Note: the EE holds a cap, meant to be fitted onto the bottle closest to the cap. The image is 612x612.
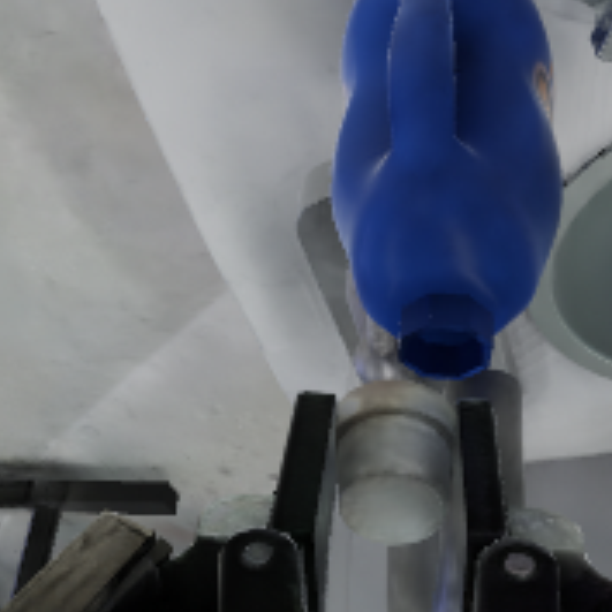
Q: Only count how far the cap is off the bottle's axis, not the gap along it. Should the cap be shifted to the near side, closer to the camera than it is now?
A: Yes
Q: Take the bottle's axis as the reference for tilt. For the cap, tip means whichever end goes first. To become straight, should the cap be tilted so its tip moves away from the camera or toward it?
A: It should be tilted so its tip moves toward the camera.
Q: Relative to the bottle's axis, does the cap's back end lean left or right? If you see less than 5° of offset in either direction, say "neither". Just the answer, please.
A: neither
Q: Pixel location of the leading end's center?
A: (395, 427)
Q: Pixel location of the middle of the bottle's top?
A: (445, 354)
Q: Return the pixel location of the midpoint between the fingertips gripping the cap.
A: (394, 433)
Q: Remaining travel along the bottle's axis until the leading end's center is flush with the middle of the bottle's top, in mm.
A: 14.6 mm
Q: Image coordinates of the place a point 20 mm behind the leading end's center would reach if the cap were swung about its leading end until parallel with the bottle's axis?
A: (392, 518)
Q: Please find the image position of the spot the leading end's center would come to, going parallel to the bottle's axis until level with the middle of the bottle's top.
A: (397, 366)
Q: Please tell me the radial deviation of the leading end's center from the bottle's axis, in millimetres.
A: 10.8 mm
